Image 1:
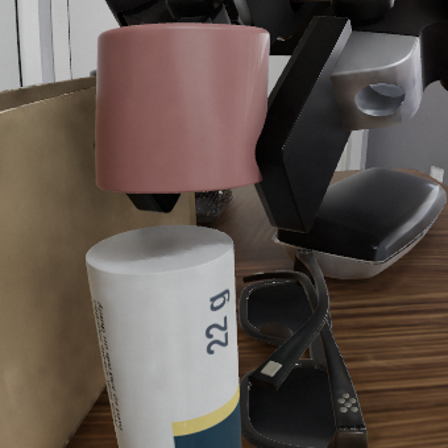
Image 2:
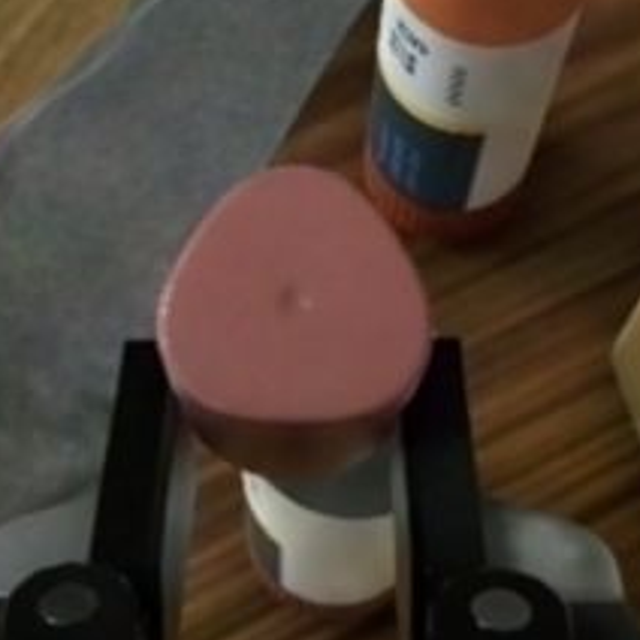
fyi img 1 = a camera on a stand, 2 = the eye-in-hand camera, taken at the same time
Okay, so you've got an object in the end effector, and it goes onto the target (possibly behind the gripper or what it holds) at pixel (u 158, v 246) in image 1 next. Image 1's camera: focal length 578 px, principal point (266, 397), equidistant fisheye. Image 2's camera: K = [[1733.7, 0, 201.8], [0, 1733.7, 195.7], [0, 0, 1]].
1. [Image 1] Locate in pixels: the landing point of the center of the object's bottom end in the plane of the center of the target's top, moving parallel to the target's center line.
(186, 254)

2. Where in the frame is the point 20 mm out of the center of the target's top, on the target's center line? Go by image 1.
(150, 137)

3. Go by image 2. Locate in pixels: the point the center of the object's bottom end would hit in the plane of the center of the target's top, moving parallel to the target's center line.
(291, 388)

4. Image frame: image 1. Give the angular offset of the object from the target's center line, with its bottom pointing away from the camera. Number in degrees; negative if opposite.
-3

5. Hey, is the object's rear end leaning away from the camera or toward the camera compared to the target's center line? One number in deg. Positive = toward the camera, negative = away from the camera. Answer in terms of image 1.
-3

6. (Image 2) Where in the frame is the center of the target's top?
(352, 405)

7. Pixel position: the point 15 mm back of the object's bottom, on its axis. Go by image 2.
(294, 323)

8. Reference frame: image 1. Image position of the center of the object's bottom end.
(180, 178)

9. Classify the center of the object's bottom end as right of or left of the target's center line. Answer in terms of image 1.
Right

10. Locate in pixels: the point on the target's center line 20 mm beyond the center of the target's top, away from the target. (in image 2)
(359, 357)

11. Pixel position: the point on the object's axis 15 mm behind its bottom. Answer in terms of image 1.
(179, 88)

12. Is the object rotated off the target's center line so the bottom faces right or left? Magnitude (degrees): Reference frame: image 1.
2 degrees left

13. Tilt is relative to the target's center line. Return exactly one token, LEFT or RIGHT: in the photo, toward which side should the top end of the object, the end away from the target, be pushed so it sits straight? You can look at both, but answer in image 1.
LEFT

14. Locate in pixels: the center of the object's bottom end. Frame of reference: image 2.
(292, 356)

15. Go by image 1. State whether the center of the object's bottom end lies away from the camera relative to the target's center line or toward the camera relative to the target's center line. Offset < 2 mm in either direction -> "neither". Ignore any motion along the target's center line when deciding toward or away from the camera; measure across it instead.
Toward

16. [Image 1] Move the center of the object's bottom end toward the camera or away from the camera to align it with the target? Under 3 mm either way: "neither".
Away
